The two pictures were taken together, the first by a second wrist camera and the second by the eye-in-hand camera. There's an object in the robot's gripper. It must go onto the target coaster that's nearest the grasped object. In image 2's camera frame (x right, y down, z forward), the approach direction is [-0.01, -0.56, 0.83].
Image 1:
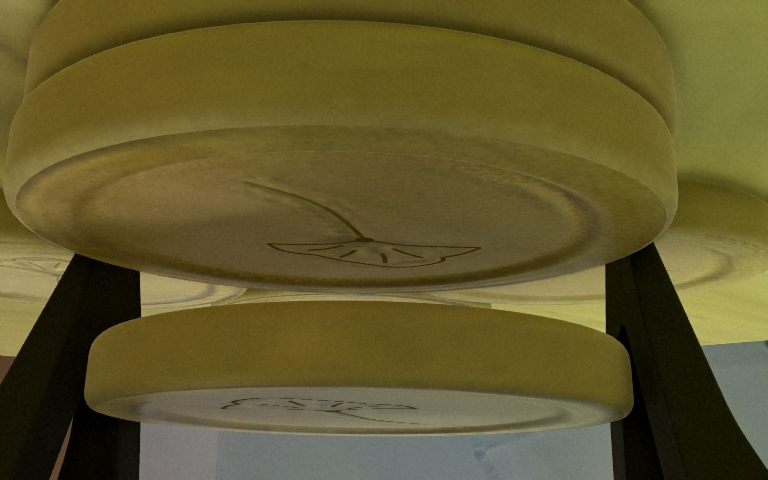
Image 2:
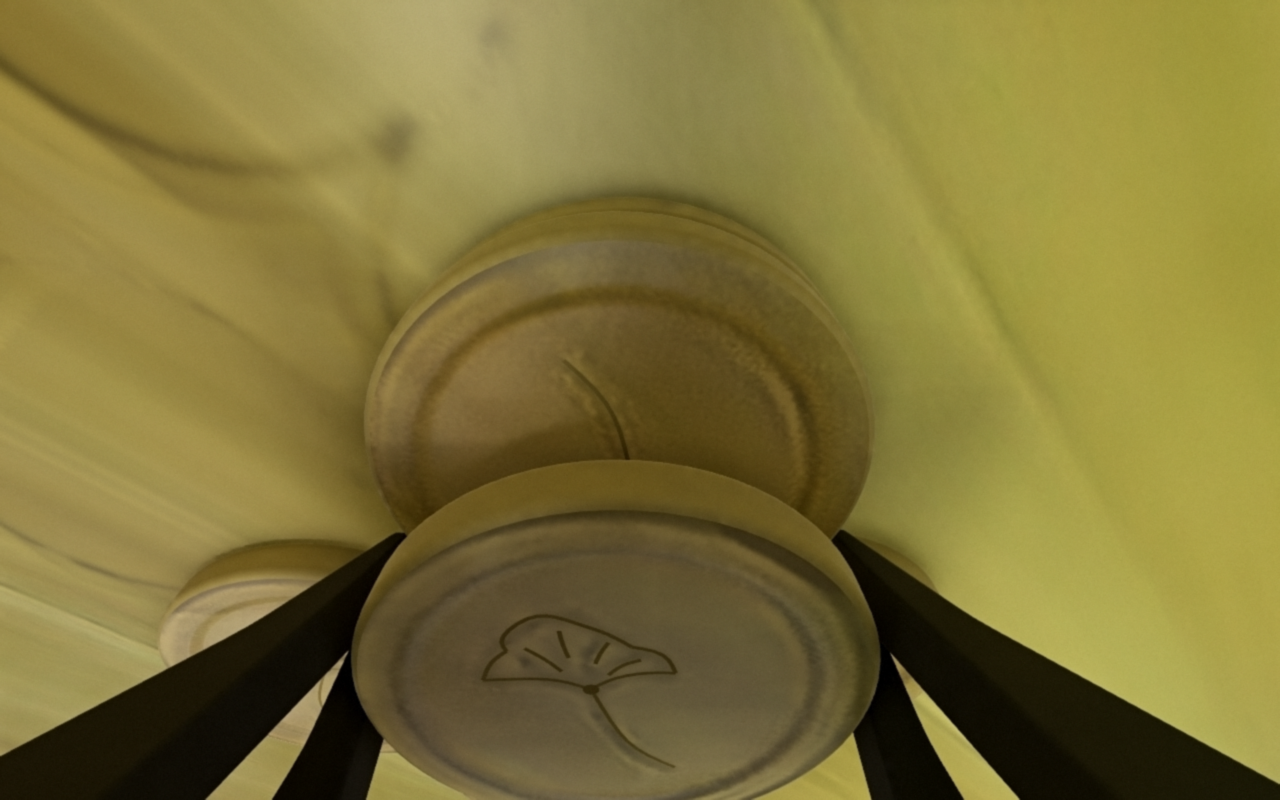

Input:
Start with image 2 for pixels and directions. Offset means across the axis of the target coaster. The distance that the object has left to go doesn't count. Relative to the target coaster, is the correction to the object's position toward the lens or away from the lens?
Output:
Toward the lens
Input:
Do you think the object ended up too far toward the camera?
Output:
No
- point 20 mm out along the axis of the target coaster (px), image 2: (619,586)
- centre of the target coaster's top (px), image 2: (622,480)
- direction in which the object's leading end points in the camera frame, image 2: [-0.01, -0.50, 0.86]
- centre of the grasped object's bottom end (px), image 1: (362,357)
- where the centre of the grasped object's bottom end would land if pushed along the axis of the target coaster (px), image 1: (363,280)
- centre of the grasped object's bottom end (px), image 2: (619,648)
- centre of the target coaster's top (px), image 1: (346,240)
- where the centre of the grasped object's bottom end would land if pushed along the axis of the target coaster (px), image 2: (620,586)
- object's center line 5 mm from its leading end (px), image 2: (618,676)
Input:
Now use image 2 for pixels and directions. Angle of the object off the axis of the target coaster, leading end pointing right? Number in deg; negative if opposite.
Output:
0.0
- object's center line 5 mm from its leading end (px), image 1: (361,390)
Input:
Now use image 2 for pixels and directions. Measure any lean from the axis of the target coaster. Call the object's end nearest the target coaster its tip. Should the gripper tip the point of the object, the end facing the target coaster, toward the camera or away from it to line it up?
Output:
Toward the camera
